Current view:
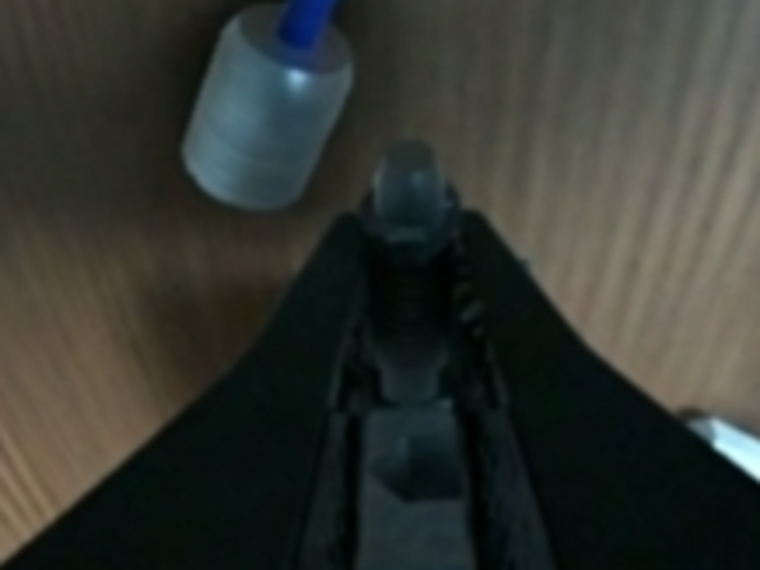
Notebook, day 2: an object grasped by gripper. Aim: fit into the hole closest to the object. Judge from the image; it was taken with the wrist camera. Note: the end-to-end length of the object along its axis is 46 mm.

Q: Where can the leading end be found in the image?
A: (409, 378)

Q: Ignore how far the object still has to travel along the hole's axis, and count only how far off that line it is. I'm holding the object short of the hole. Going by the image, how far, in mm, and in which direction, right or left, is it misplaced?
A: 3 mm, left

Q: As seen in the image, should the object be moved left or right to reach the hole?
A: Right

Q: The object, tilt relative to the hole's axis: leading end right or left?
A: left

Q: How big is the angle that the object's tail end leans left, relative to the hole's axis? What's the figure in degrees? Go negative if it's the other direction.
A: -4

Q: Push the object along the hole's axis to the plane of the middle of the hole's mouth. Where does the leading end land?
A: (420, 453)

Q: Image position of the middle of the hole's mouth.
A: (442, 466)

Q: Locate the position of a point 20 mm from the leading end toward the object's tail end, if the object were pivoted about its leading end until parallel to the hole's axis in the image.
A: (395, 284)

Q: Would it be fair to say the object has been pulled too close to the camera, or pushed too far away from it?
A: pushed

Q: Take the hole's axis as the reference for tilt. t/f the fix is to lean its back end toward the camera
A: false

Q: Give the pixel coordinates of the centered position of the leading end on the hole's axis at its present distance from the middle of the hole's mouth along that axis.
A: (434, 392)
